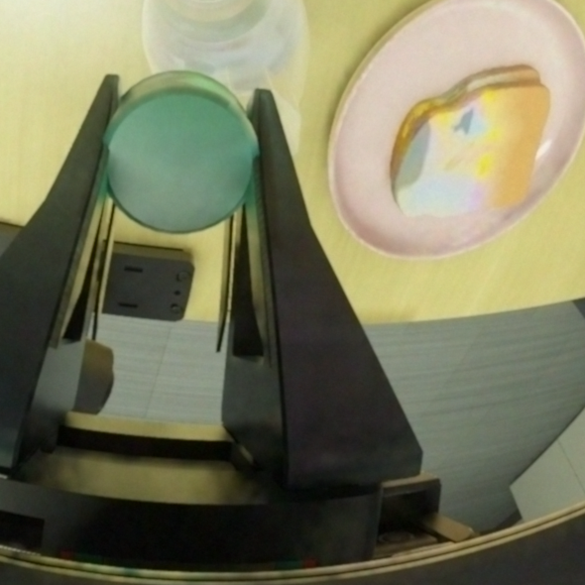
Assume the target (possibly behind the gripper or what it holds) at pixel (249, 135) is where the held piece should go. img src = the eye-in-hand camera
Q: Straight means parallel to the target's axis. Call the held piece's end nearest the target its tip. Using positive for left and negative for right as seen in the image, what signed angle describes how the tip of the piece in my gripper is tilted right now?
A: 3°
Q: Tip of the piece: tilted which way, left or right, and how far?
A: 3° to the left
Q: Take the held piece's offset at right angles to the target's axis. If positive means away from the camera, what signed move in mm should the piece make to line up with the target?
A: +3.9 mm
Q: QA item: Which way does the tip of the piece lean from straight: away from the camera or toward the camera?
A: The tip leans 15° away from the camera.
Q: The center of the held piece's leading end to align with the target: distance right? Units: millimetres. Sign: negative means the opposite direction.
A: 16.0
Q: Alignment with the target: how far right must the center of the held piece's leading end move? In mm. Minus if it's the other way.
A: 16.0
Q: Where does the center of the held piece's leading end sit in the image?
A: (178, 141)
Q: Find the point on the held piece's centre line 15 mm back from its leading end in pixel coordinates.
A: (179, 160)
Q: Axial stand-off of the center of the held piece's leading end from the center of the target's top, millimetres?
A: 5.8 mm
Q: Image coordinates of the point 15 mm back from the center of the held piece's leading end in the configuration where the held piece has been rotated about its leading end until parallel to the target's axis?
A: (177, 178)
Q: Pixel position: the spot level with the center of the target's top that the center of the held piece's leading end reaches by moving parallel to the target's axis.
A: (178, 129)
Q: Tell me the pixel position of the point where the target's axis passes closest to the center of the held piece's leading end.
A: (252, 148)
